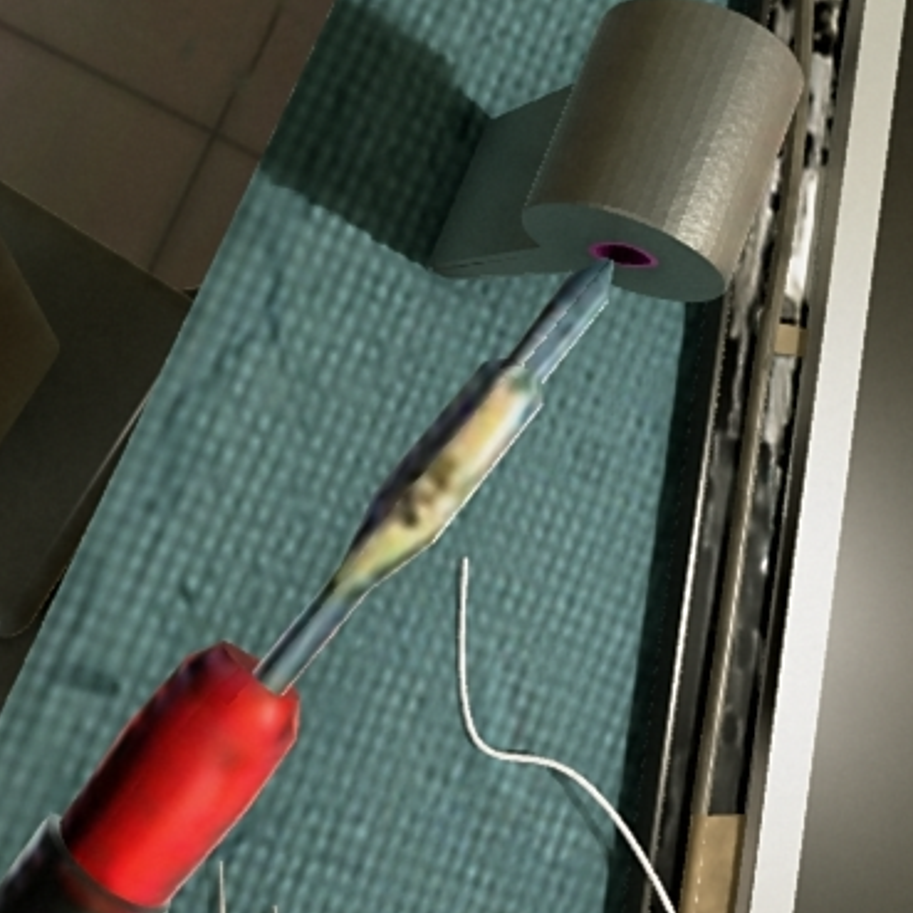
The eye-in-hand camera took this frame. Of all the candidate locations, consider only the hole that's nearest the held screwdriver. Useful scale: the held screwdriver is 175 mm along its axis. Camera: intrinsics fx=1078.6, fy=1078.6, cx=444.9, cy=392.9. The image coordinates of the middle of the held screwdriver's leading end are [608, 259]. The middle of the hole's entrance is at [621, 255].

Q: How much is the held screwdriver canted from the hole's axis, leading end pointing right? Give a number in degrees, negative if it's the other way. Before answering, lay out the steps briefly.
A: Leading end at [608, 259]
50 mm back along its center line: [391, 554]
If it were straight, that would be at [473, 602]
The difference has a component of 94.7 px left
At about 7.56 px/mm, that's 94.7 / 7.56 = 12.5 mm
Its rear end leans asin(12.5 / 50) = 14° that way, so its leading end points right
Answer: 14
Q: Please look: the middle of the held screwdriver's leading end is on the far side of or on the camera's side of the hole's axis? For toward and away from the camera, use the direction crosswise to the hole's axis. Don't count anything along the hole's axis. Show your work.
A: Leading end at [608, 259], hole at [621, 255]
Gap along the axis ≈ 2.4 mm
Pushed straight in, it lands at [615, 243]
Its miss has a component of 8.7 px towards the camera
Scale that way ≈ 2.35 px/mm
Offset = 8.7 / 2.35 = 3.7 mm
Answer: camera's side
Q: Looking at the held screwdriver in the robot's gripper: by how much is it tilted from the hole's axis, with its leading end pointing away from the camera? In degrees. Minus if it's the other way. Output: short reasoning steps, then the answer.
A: If it were straight, the held screwdriver would be seen about 72° from end-on
It's seen about 75° from end-on
Its rear end leans 75 - 72 = 3° away from the camera, so its leading end points towards the camera
Answer: -3
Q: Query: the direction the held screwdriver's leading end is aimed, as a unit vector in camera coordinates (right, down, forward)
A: [0.59, -0.80, 0.07]
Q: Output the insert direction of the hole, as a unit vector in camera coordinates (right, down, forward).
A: [0.38, -0.91, 0.15]
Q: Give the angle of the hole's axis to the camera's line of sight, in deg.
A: 71
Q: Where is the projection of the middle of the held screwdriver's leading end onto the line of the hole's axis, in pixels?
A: [615, 270]
